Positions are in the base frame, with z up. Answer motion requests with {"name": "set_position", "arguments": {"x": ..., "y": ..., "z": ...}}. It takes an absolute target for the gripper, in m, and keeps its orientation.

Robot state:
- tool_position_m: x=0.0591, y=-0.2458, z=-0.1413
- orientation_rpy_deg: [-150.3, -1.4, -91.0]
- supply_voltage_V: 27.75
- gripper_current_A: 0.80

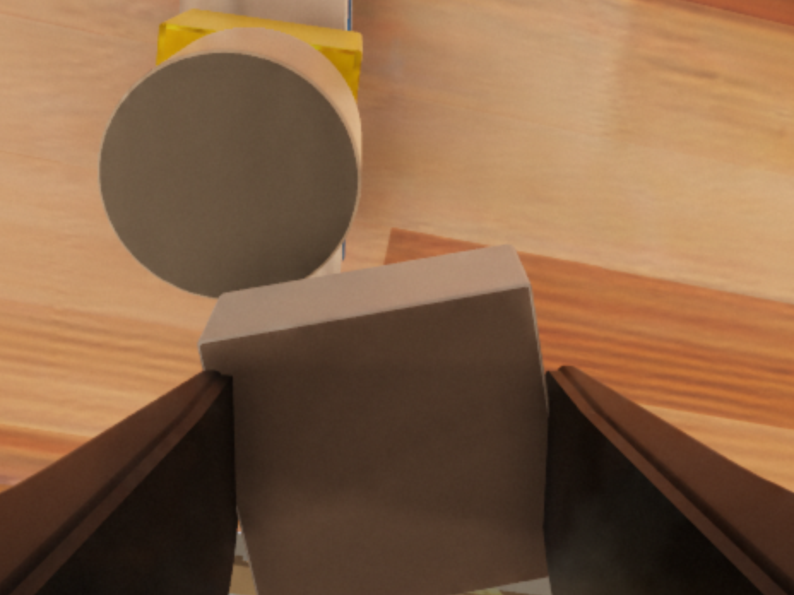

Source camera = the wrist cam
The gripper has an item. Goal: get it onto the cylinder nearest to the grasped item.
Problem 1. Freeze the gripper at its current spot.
{"name": "set_position", "arguments": {"x": 0.0591, "y": -0.2458, "z": -0.1413}}
